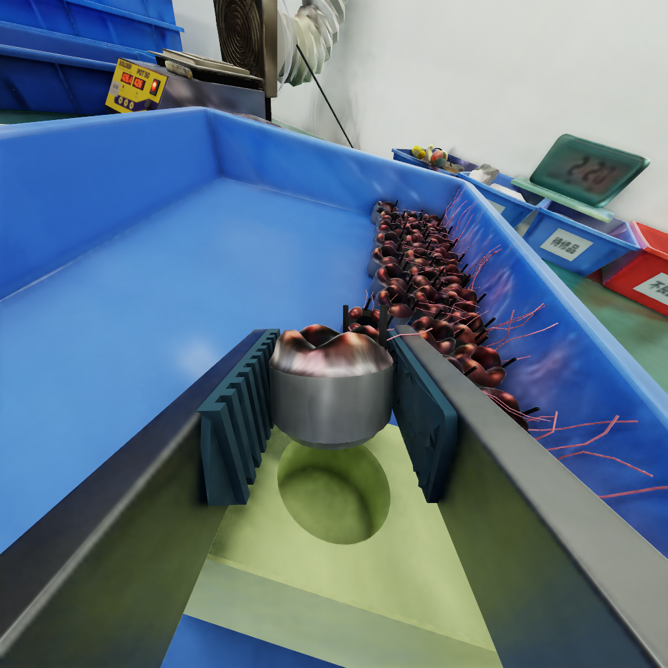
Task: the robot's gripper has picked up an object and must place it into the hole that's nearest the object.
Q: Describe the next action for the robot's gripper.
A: Swing the object's back end 17° right and 6° towards the camera, pivoting on its leading end. Shift the object 6 mm right and 1 mm towards the camera. Then slide it straight in.
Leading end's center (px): [331, 417]
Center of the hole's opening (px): [334, 473]
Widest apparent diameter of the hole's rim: 124 px
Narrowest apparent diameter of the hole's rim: 102 px
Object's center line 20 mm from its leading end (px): [331, 354]
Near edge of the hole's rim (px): [317, 537]
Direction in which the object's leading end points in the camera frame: [0.01, 0.99, 0.14]
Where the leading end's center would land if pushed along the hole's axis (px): [317, 463]
